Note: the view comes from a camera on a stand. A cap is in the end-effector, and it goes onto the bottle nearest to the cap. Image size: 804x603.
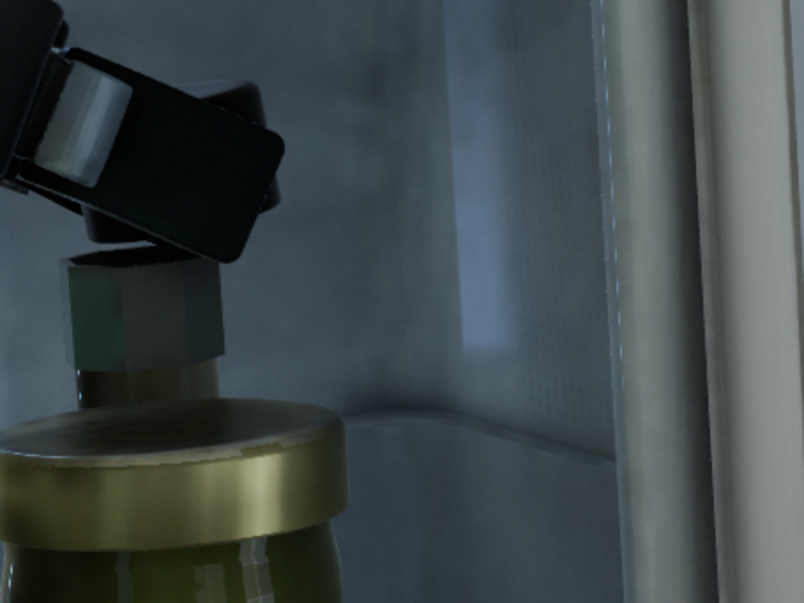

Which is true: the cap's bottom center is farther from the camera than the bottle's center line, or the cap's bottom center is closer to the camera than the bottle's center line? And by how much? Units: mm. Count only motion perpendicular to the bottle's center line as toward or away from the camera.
Can't tell exactly from this view: probably between 8 mm closer and 3 mm farther. I'd look again from closer, or from another side.

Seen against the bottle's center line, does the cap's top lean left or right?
Left

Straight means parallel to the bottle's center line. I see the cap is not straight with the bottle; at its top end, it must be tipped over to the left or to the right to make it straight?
It must be tipped to the right.

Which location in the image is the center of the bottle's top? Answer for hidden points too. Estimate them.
(137, 255)

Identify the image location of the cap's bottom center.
(185, 222)

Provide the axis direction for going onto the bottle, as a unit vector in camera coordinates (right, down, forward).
[0.06, 0.99, 0.12]

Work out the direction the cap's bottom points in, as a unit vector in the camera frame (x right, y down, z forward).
[0.18, 0.97, 0.14]

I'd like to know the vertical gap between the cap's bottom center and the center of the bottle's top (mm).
5

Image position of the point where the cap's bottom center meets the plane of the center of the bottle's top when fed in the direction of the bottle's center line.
(187, 251)
